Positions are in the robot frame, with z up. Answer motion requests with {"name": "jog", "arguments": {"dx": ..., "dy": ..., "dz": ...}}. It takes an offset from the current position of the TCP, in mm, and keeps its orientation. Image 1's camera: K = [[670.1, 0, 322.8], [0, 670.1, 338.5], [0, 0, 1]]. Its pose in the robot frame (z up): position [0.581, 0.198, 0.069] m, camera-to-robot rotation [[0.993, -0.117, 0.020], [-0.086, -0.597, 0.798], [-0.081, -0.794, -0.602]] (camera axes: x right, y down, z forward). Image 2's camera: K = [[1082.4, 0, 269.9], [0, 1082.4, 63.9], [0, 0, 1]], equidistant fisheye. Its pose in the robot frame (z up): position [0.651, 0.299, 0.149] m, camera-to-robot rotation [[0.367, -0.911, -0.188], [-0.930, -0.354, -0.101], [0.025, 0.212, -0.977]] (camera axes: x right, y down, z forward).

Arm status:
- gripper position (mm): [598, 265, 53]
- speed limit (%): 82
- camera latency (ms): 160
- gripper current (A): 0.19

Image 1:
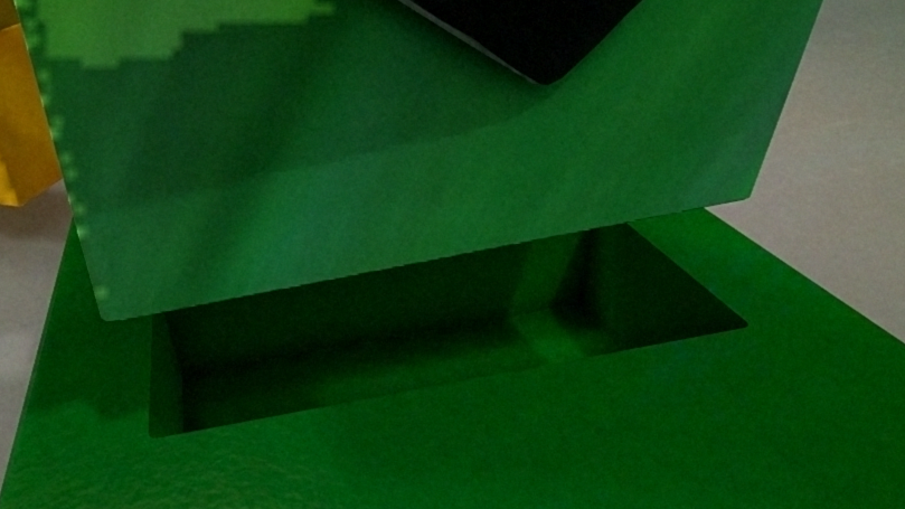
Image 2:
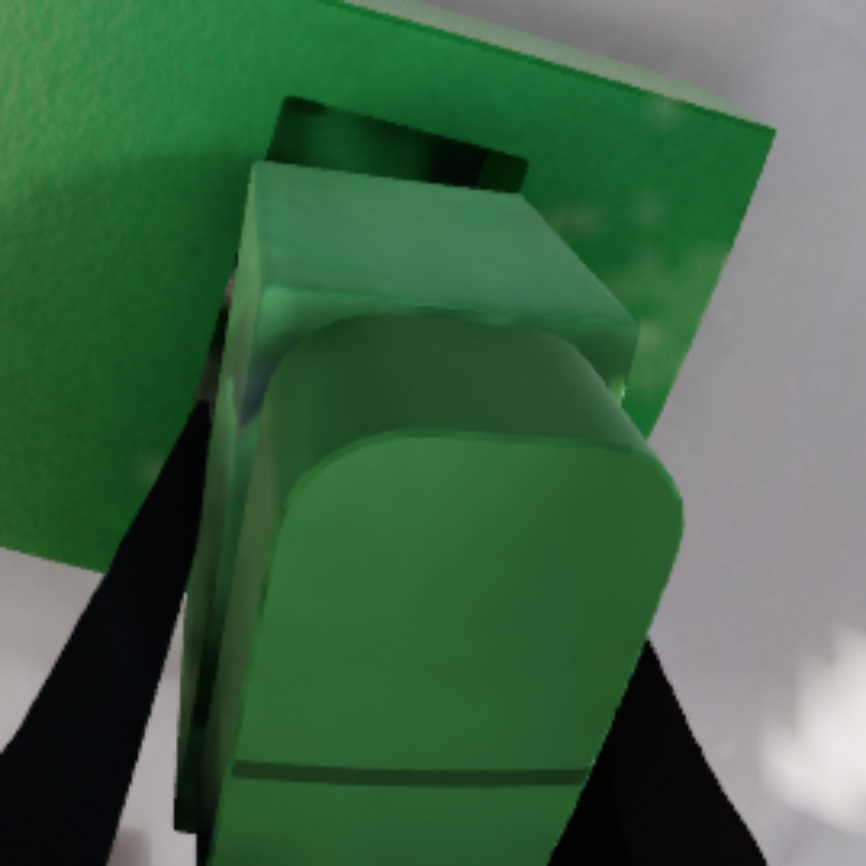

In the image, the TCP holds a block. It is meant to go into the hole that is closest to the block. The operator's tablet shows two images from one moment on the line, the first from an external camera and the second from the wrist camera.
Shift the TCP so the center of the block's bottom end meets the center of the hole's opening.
{"name": "jog", "arguments": {"dx": 2, "dy": 1, "dz": -15}}
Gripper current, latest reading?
0.19 A
